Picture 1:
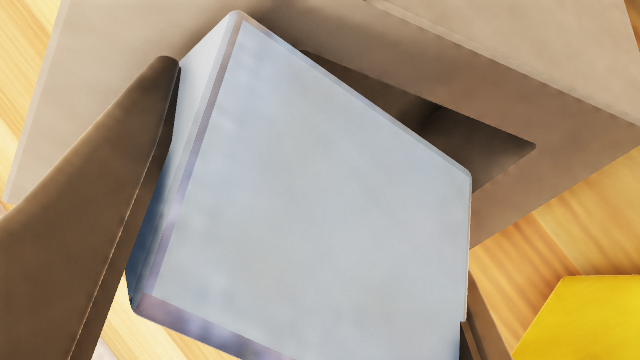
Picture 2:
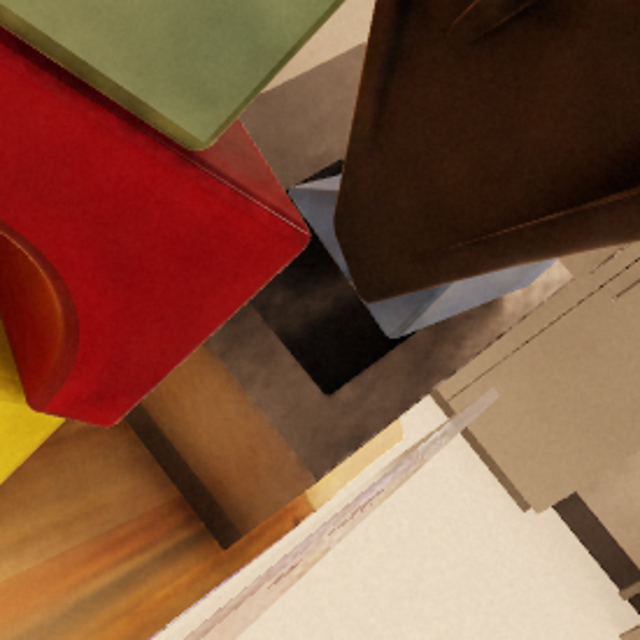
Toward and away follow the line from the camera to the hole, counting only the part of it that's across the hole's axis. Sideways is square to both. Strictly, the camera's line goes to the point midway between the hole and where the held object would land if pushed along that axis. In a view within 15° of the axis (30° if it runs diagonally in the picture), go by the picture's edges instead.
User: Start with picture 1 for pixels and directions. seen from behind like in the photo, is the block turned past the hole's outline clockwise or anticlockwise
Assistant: clockwise
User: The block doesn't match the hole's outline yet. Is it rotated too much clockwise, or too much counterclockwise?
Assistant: It's rotated too much clockwise.
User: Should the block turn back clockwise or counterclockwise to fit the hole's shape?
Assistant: counterclockwise
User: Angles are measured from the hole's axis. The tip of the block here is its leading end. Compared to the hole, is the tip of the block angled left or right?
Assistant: Right.
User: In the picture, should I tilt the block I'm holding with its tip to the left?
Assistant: Yes
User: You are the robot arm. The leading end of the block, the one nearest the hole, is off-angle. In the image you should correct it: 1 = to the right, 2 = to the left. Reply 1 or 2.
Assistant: 2
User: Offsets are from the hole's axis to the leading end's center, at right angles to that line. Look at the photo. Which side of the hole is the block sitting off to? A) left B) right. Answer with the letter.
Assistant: A
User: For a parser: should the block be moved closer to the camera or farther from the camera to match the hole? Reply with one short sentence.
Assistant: It should be moved farther from the camera.
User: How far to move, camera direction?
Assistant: 8.0 mm away from the camera.
